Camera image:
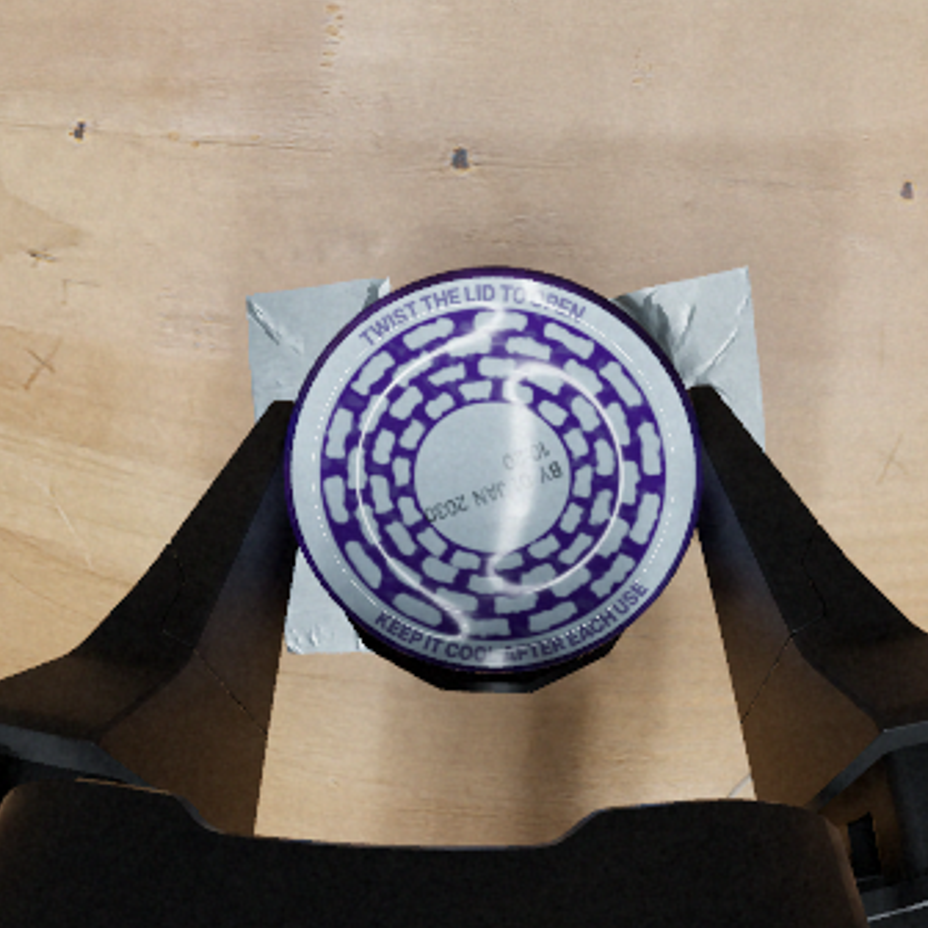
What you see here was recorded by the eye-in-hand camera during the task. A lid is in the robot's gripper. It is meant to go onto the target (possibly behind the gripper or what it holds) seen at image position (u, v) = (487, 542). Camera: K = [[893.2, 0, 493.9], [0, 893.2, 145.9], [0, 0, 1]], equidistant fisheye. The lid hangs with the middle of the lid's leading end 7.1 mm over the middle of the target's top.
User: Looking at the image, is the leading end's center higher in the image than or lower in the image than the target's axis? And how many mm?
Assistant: 14.6 mm higher
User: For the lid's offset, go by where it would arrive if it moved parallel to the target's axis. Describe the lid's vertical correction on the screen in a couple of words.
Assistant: Move it down
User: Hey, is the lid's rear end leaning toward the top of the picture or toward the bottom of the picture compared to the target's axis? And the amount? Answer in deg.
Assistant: 1° up
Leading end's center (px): [493, 469]
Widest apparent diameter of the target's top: 344 px
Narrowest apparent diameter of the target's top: 317 px
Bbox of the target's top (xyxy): [319, 376, 658, 693]
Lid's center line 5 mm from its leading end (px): [492, 474]
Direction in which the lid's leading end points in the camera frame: [0.03, 0.19, 0.98]
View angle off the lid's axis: 10°
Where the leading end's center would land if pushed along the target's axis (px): [495, 461]
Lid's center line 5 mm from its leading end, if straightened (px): [492, 475]
